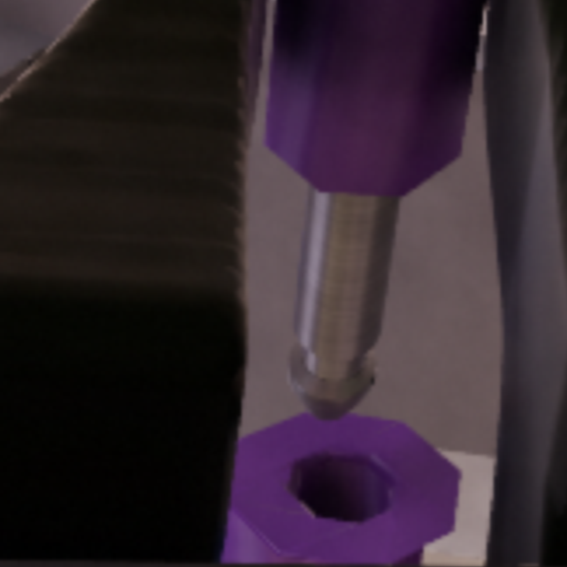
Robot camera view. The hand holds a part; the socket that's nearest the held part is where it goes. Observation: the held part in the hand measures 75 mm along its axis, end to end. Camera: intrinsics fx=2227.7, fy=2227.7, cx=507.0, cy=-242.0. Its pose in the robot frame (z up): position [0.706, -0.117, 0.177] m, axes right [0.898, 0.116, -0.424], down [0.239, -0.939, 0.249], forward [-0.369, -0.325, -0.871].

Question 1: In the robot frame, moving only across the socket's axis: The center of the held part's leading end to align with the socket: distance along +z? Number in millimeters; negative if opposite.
0
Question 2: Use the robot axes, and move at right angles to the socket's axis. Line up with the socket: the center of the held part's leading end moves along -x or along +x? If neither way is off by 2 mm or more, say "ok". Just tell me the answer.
+x
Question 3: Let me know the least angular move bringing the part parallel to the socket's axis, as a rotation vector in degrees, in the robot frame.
[-17, 0, 9]
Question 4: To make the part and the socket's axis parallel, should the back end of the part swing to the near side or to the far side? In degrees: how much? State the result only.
19 degrees to the far side
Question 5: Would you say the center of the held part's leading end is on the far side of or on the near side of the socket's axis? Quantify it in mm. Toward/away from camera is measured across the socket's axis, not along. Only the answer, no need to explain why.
1 mm to the far side
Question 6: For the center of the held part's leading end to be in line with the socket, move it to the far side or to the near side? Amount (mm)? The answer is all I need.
1 mm to the near side
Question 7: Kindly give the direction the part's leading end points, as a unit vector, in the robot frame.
[-0.15, -0.95, -0.28]
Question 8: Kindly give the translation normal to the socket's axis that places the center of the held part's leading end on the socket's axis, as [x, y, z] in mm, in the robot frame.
[2.5, 0.0, -0.5]
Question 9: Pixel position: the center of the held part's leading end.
(327, 403)
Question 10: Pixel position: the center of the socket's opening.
(344, 485)
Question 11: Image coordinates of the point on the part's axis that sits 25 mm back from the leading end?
(349, 226)
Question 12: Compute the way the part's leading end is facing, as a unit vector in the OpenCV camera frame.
[-0.13, 0.78, 0.61]
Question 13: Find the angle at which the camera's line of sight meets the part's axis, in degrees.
36
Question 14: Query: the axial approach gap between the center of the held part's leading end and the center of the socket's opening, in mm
8
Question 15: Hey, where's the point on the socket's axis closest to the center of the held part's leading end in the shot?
(353, 410)
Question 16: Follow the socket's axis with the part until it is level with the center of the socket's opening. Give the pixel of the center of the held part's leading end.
(318, 478)
